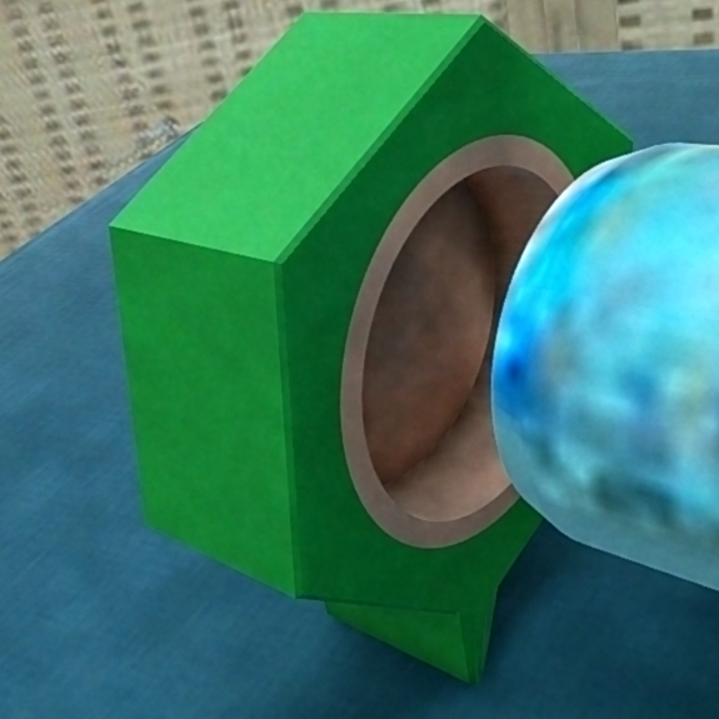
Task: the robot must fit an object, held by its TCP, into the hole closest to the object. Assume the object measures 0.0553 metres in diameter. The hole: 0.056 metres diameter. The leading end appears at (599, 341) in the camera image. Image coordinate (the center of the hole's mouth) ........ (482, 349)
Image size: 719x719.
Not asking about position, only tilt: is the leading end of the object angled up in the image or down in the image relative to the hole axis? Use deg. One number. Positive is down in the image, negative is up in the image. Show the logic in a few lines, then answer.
Leading end at (599, 341)
10 mm back along its center line: (664, 354)
If it were straight, that would be at (665, 356)
The difference has a component of 1.2 px up in the image
At about 7.49 px/mm, that's 1.2 / 7.49 = 0.2 mm
Its back end leans asin(0.2 / 10) = 1° that way, so its leading end points down in the image
Answer: 1
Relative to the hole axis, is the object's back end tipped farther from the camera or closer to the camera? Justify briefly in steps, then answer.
If it were straight, the object would be seen about 62° from end-on
It's seen about 60° from end-on
Its back end leans 62 - 60 = 2° closer to the camera, so its leading end points farther from the camera
Answer: Closer
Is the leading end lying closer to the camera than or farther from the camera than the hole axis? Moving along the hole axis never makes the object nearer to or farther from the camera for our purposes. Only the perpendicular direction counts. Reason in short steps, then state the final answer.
Leading end at (599, 341), hole at (482, 349)
Gap along the axis ≈ 20.6 mm
Pushed straight in, it lands at (479, 314)
Its miss has a component of 11.2 px closer to the camera
Scale that way ≈ 3.66 px/mm
Offset = 11.2 / 3.66 = 3.1 mm
Answer: Closer
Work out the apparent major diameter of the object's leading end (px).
370
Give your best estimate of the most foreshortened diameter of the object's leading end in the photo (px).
191
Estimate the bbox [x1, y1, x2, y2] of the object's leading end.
[486, 156, 693, 515]
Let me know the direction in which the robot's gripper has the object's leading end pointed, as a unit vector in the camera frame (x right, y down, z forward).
[-0.67, -0.23, 0.71]
